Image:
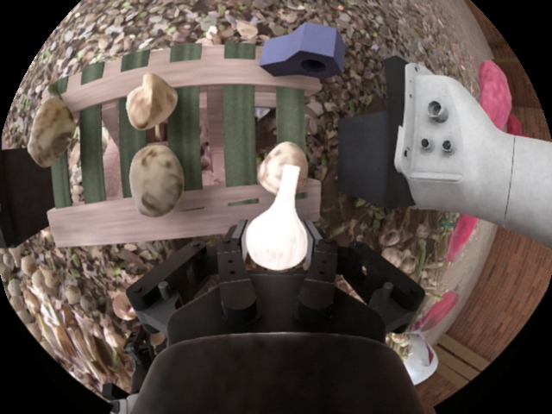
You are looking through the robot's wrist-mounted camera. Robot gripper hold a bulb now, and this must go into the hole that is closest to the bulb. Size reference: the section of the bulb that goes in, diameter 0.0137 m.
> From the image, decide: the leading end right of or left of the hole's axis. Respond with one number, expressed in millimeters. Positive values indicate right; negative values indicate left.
-2.2

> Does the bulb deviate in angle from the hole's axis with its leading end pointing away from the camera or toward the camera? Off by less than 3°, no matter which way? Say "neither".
neither

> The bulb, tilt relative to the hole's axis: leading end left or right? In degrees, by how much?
Right, 0.4°

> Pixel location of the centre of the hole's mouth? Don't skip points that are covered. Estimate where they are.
[313, 66]

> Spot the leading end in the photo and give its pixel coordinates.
[292, 165]

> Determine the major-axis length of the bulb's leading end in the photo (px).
16 px

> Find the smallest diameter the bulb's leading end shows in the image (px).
0 px

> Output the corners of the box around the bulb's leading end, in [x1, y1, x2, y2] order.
[284, 163, 300, 166]

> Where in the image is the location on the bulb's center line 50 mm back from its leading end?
[278, 232]

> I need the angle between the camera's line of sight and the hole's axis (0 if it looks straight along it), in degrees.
59.7°

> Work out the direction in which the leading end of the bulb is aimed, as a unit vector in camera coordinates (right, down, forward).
[0.19, -0.96, -0.22]

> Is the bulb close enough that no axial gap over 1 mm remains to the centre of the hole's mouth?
No

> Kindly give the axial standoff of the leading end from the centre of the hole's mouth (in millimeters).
78.5 mm

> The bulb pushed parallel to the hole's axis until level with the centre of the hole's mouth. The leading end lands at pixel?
[310, 65]

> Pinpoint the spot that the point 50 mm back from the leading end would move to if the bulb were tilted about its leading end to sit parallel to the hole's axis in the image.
[279, 232]
